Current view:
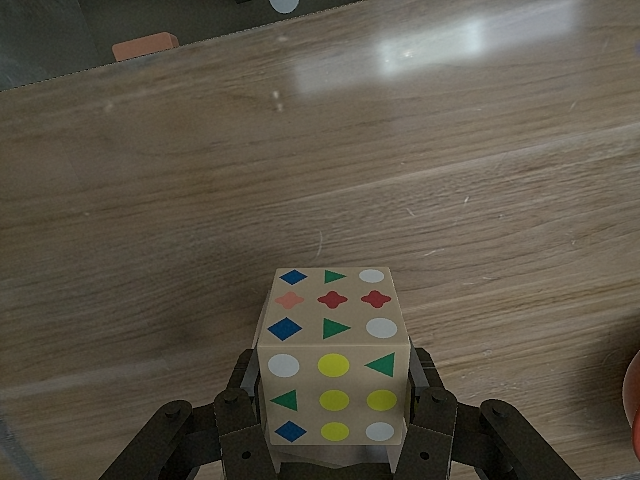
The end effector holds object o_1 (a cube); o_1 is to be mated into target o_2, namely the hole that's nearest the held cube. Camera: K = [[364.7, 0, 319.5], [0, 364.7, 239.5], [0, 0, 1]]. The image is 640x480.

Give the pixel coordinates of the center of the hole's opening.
(326, 408)
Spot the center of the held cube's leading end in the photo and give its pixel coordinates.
(334, 392)
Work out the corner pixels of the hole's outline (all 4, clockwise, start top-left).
(275, 356), (371, 381), (392, 476), (262, 448)
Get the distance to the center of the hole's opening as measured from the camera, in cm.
21.0 cm
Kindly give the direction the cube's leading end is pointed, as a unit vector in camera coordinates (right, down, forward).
[0.03, 0.90, 0.44]
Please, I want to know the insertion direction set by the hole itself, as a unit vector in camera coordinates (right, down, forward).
[-0.32, 0.89, 0.33]
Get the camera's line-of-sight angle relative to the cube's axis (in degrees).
41°
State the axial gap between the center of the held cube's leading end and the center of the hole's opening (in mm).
14.9 mm
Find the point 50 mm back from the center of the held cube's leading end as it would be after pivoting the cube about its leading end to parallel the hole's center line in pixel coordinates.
(371, 310)
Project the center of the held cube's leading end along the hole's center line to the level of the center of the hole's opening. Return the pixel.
(324, 414)
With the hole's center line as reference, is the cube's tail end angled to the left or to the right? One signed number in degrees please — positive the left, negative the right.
17
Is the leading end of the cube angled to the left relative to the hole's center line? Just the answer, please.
No
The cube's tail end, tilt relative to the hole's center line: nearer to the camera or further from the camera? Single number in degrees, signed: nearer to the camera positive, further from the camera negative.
13
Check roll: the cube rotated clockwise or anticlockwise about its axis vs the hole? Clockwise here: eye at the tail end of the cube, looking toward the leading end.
Clockwise
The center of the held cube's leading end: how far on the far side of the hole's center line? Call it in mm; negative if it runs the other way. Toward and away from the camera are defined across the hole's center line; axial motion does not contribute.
-4.1
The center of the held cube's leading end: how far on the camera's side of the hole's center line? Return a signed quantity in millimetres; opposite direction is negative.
4.1
